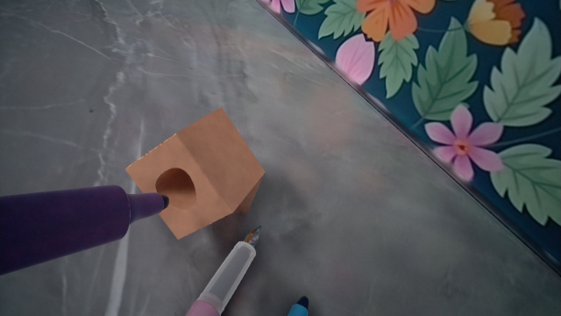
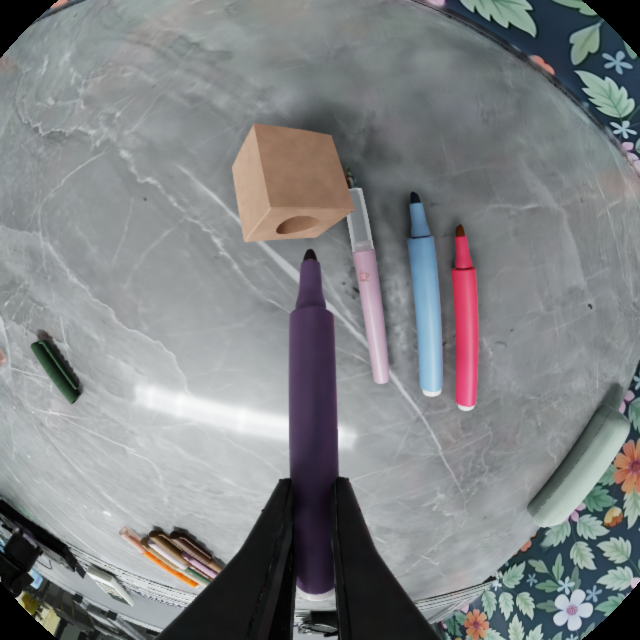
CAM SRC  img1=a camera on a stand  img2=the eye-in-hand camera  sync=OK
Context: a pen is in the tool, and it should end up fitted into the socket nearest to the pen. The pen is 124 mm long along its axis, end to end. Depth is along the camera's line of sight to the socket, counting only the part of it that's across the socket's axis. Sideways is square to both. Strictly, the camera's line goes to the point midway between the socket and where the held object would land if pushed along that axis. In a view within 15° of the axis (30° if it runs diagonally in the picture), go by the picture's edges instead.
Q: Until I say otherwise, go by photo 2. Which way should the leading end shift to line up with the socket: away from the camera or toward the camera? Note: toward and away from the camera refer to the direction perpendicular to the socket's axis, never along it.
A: away
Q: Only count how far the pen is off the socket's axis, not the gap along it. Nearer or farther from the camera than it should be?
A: nearer
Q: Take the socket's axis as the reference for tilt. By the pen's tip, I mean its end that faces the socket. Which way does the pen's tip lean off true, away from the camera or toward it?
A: Away
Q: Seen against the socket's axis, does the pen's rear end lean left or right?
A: left
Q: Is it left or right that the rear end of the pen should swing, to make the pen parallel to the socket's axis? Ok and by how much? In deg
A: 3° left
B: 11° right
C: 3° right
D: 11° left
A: B
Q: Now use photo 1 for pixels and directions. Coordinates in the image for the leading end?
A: (168, 201)
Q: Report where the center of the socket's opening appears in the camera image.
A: (176, 189)
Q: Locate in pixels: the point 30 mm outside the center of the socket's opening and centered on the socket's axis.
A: (123, 233)
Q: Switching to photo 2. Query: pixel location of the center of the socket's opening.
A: (297, 225)
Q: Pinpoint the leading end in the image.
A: (310, 248)
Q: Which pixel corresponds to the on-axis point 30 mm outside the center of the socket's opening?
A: (314, 298)
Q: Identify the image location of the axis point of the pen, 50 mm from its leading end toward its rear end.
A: (312, 384)
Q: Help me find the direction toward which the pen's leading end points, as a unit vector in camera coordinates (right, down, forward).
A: [-0.02, -0.95, 0.32]
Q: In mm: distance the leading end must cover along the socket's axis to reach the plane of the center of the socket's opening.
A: 11.3 mm
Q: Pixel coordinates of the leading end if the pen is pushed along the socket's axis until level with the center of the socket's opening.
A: (303, 221)
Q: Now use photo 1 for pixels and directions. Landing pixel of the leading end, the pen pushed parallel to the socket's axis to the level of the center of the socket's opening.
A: (185, 187)
